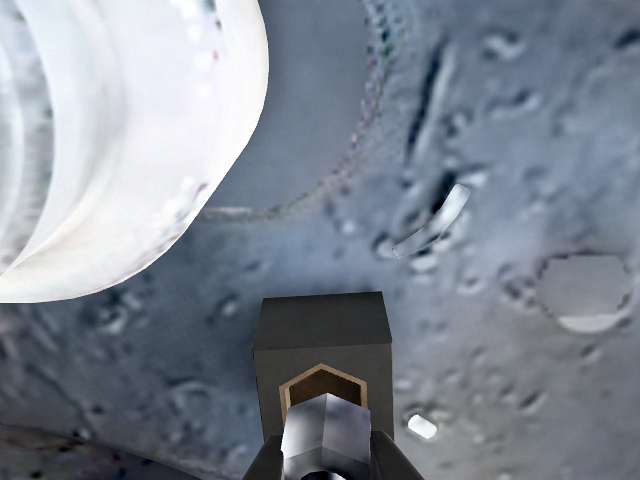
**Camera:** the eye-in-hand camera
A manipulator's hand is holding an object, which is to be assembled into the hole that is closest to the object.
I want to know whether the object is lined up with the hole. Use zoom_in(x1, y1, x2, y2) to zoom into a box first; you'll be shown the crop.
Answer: zoom_in(160, 180, 460, 480)
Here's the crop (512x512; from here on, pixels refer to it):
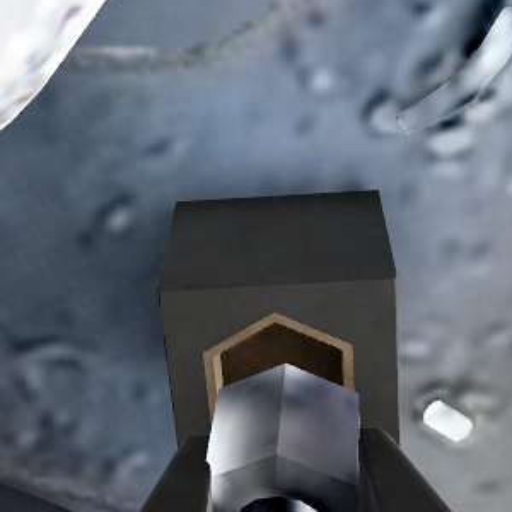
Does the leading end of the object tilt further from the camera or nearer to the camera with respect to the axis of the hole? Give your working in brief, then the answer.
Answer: If it were straight, the object would be seen about 39° from end-on
It's seen about 52° from end-on
Its rear end leans 52 - 39 = 13° further from the camera, so its leading end points nearer to the camera
=> Nearer
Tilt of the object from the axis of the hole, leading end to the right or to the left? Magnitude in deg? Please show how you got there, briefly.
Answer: Leading end at (290, 417)
10 mm back along its center line: (282, 501)
If it were straight, that would be at (291, 485)
The difference has a component of 8.7 px to the left
At about 10.23 px/mm, that's 8.7 / 10.23 = 0.9 mm
Its rear end leans asin(0.9 / 10) = 5° that way, so its leading end points to the right
=> Right, 5 degrees
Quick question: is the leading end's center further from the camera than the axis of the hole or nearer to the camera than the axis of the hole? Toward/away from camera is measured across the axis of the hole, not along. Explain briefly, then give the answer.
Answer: Leading end at (290, 417), hole at (280, 384)
Gap along the axis ≈ 16.3 mm
Pushed straight in, it lands at (288, 330)
Its miss has a component of 53.8 px nearer to the camera
Scale that way ≈ 6.79 px/mm
Offset = 53.8 / 6.79 = 7.9 mm
=> Nearer
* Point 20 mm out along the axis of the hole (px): (280, 502)
